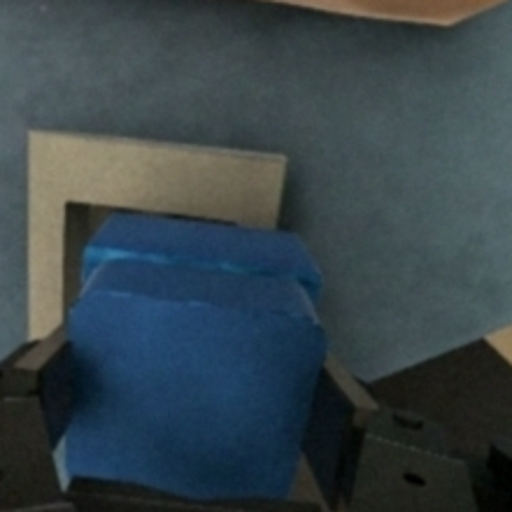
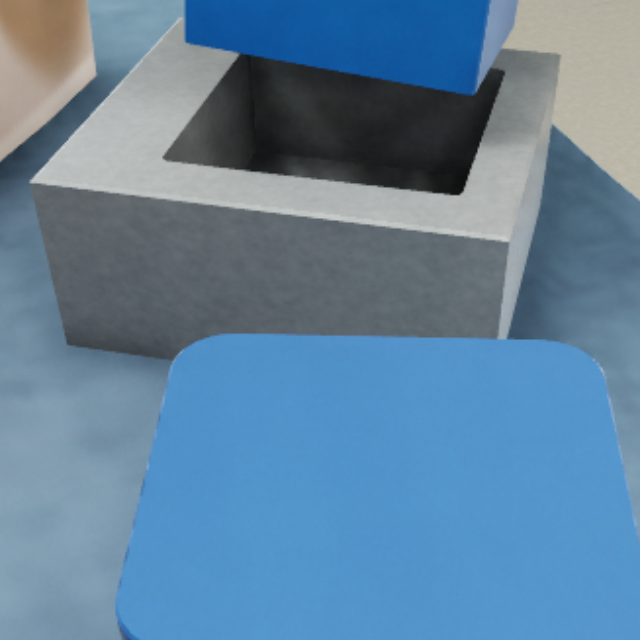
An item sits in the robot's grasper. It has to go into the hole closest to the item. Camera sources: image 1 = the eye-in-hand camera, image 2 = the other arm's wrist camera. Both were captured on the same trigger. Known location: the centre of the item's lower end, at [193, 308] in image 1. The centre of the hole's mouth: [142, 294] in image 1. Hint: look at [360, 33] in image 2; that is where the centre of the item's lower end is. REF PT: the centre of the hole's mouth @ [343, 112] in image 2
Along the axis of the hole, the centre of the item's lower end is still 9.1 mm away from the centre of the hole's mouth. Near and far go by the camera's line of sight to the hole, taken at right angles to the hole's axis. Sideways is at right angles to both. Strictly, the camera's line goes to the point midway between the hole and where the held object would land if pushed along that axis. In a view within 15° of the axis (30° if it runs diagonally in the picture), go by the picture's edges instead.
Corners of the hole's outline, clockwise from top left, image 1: [64, 199], [238, 221], [216, 383], [61, 356]
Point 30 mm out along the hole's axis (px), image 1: [120, 324]
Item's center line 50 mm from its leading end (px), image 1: [188, 390]
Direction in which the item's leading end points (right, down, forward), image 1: [0.04, -0.37, 0.93]
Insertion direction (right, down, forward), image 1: [0.16, -0.29, 0.94]
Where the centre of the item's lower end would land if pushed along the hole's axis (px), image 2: [360, 74]
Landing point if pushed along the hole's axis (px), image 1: [197, 300]

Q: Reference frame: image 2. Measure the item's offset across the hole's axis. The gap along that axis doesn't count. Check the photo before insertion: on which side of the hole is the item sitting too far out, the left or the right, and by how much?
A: The right, 3.9 mm

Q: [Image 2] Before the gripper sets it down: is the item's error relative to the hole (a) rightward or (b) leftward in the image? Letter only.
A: a

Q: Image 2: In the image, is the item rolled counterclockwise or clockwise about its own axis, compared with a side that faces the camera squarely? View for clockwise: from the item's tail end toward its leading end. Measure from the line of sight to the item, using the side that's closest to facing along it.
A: Clockwise

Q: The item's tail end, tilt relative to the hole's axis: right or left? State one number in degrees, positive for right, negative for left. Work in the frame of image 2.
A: 5.5

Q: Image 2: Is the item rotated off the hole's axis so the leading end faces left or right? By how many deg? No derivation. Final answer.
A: Left, 5.5 deg

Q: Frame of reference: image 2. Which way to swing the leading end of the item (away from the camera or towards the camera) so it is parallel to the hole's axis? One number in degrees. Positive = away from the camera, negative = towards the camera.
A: 6.1

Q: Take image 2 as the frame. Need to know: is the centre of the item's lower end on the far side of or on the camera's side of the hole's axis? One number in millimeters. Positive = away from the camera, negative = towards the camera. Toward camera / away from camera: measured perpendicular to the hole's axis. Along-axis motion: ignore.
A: 20.8
